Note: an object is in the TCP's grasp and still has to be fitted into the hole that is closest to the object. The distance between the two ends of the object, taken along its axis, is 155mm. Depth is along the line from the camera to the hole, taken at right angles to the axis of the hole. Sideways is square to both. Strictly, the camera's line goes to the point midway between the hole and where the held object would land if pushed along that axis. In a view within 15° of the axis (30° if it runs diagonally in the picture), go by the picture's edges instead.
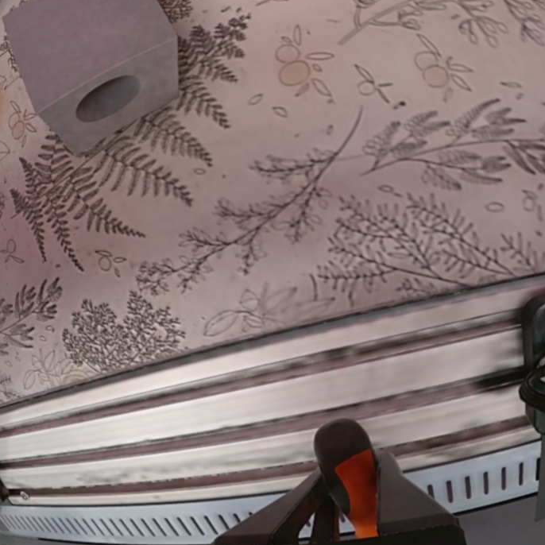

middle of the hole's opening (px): (108, 99)
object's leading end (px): (335, 428)
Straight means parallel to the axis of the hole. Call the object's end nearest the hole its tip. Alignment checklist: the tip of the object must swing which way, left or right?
left
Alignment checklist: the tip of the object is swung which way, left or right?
right
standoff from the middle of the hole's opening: 148.6 mm
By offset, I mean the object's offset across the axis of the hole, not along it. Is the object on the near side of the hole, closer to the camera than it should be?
Yes
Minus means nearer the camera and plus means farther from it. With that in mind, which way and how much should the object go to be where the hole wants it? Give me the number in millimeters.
+9.4 mm
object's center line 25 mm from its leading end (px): (352, 473)
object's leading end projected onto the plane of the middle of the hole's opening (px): (132, 72)
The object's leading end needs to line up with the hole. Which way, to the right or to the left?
left
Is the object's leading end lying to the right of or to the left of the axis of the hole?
right
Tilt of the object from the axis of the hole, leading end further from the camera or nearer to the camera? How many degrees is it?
8 deg nearer
